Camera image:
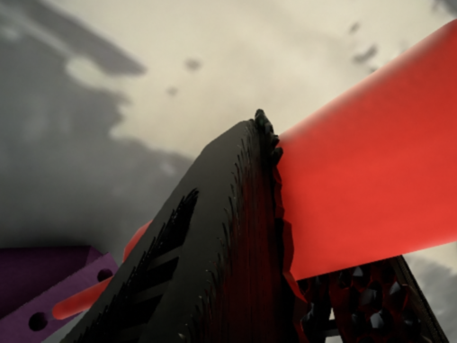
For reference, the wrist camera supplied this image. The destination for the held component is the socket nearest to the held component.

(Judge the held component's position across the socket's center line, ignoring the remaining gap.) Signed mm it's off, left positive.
2 mm
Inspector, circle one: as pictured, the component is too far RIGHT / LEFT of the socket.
Left
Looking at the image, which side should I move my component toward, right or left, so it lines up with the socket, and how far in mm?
Right, 2 mm
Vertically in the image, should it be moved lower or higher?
Higher
